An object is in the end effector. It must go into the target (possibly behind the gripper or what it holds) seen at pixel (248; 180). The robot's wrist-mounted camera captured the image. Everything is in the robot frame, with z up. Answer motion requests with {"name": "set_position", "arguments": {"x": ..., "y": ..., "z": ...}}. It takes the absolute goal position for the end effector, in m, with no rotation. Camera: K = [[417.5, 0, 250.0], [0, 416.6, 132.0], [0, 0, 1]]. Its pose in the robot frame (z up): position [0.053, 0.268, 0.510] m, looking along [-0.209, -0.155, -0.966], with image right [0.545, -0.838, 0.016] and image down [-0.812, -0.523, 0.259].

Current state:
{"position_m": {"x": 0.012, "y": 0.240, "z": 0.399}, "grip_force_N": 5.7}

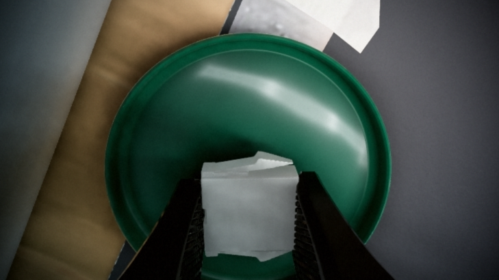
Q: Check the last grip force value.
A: 5.7 N
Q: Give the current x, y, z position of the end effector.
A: {"x": 0.012, "y": 0.240, "z": 0.399}
